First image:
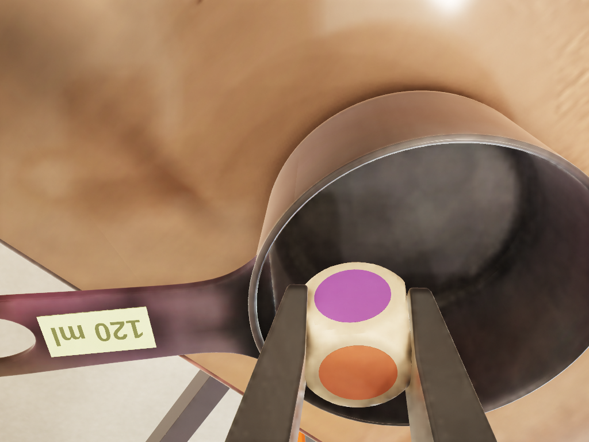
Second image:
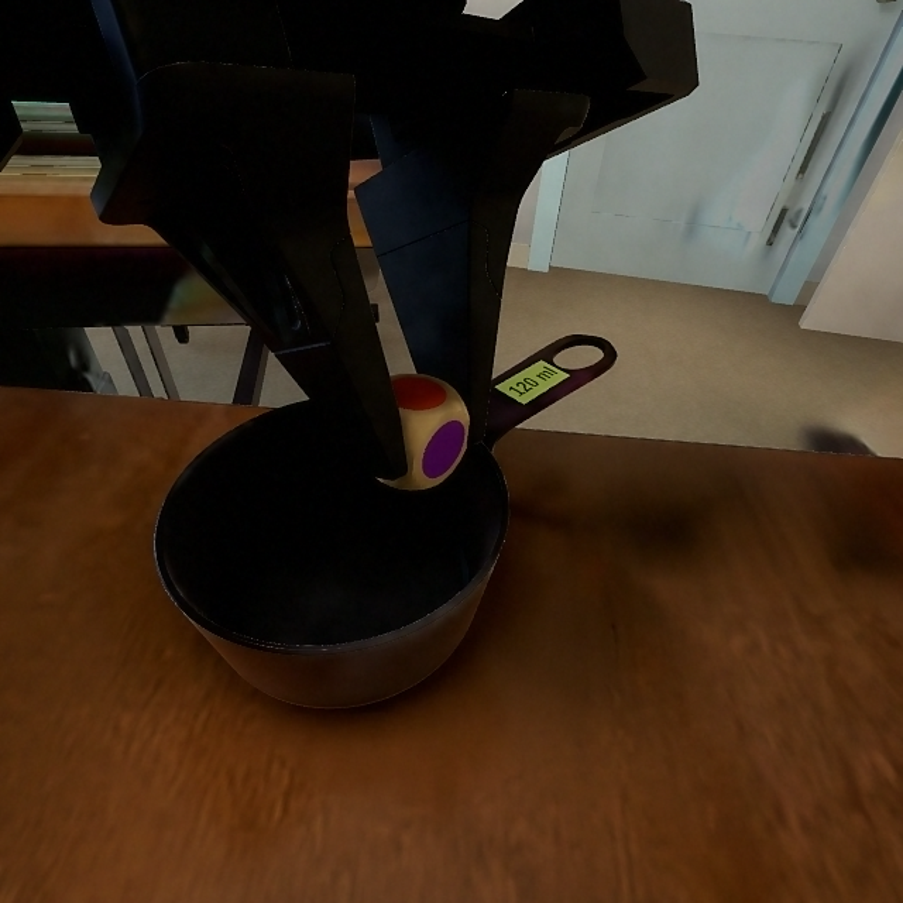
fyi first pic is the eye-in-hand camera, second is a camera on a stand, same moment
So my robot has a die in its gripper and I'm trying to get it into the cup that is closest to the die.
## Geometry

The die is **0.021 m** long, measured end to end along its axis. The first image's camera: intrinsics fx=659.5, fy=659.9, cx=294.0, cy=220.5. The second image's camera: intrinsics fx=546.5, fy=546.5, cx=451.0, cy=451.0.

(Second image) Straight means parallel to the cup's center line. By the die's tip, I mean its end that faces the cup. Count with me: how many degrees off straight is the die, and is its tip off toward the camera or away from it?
6 degrees, toward the camera.
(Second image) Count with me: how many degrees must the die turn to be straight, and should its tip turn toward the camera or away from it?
6 degrees, away from the camera.
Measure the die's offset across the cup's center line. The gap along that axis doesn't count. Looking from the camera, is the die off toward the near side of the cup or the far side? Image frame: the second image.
Far side
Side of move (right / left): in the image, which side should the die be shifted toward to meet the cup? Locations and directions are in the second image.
Left
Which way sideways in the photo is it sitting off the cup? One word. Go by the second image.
right
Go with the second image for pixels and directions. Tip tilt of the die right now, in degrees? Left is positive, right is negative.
+3°
